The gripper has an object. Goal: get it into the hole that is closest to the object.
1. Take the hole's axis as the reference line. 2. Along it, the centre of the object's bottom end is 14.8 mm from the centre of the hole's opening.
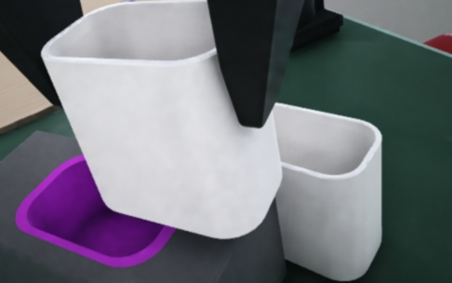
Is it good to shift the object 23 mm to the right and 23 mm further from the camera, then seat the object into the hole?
Not yet. That move goes the wrong way. Shift the object 23 mm to the left and 23 mm further from the camera. Then push it straight in.

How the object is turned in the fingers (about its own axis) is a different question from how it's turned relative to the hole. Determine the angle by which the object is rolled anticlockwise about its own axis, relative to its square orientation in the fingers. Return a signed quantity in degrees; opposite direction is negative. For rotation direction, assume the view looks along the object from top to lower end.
-1

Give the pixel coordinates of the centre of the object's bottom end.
(189, 184)

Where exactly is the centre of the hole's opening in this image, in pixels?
(102, 201)

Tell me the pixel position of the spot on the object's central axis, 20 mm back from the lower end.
(169, 117)

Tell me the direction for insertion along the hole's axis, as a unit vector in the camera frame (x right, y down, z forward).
[0.24, 0.83, 0.50]

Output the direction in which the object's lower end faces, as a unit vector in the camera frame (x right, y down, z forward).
[0.25, 0.83, 0.49]

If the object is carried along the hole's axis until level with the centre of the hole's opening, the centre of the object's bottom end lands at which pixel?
(200, 227)

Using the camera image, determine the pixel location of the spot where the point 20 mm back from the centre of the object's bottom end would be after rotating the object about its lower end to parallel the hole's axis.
(170, 117)
